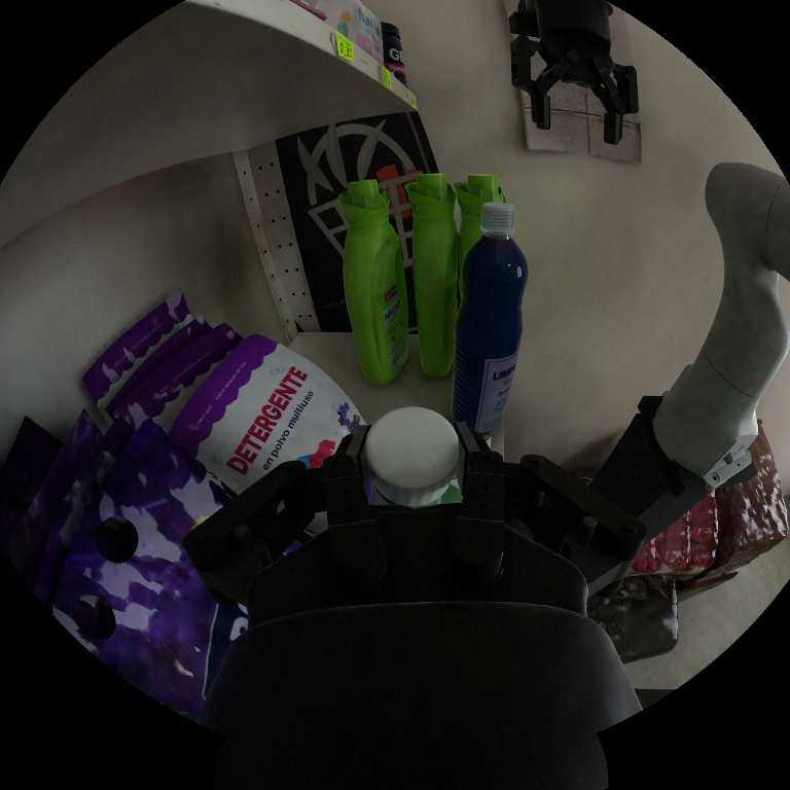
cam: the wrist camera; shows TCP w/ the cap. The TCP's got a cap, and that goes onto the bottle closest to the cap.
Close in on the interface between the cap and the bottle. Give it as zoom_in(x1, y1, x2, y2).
zoom_in(350, 400, 490, 540)
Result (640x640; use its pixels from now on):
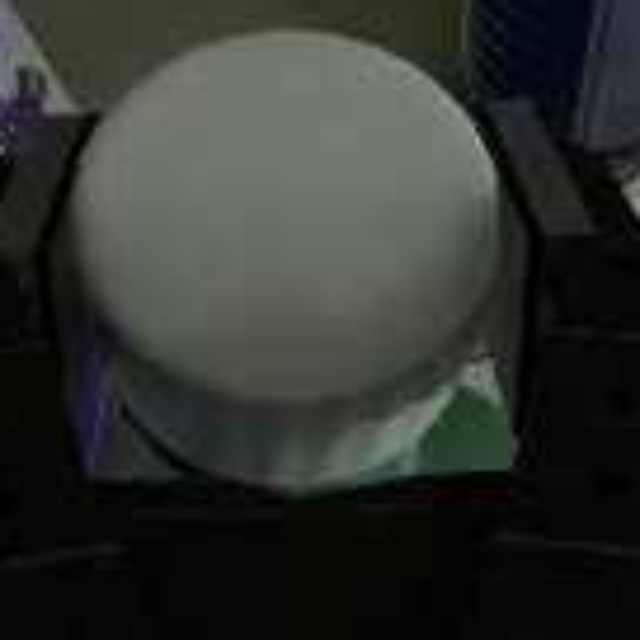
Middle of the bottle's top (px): (265, 352)
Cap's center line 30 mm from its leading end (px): (288, 217)
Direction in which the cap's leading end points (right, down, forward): [0.04, 0.54, 0.84]
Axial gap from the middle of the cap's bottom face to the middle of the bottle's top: 7.9 mm
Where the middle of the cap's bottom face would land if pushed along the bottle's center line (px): (290, 350)
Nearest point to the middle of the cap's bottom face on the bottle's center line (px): (260, 318)
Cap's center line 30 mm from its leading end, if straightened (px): (268, 158)
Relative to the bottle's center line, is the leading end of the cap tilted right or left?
Left
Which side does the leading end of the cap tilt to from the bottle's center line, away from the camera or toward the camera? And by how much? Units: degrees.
Away, 13°
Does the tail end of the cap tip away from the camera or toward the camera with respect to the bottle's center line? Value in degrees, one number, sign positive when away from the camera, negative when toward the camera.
-13
